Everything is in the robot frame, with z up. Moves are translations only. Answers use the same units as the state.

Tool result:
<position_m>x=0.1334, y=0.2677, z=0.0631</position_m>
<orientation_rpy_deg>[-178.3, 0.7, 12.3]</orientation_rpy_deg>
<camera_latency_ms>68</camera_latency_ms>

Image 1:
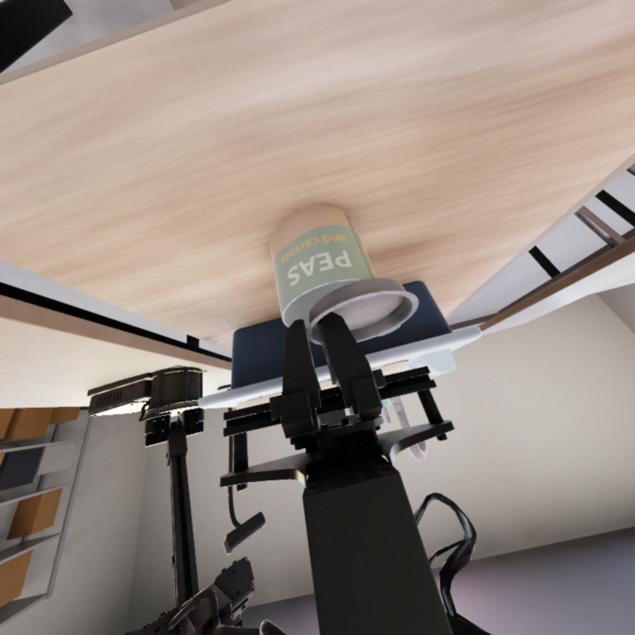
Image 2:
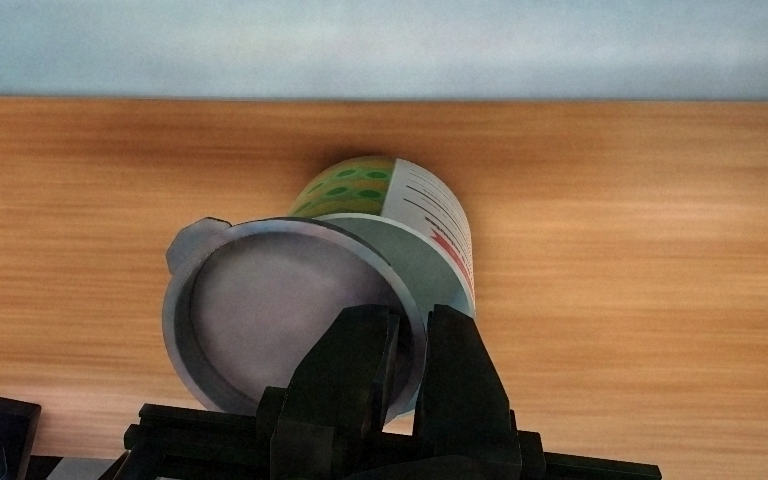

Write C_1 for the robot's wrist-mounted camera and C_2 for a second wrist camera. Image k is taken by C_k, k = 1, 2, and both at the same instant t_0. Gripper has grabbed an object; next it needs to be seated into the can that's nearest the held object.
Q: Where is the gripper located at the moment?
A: x=0.1334, y=0.2677, z=0.0631
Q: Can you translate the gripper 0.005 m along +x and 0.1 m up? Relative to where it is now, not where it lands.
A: x=0.0050, y=0.0000, z=0.1000
